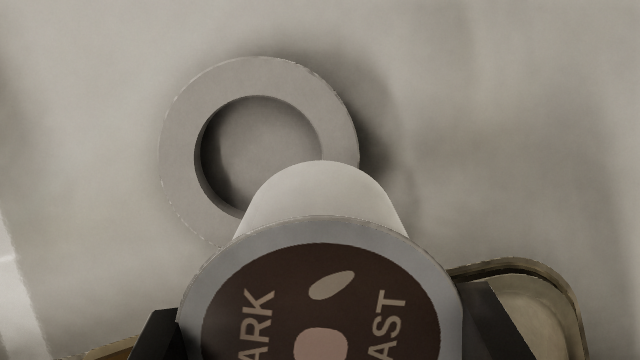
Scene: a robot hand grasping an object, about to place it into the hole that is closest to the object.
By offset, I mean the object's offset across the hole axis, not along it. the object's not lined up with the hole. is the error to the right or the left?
to the right

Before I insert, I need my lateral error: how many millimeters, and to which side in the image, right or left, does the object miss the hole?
19.2 mm, right

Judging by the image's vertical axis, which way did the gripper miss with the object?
Down

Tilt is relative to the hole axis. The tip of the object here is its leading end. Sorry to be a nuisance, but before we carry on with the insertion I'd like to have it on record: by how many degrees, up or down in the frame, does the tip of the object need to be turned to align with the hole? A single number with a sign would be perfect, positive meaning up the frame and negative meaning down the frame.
-13°

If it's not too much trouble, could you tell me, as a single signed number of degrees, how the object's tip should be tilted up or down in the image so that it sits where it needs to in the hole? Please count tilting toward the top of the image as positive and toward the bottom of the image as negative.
-13°
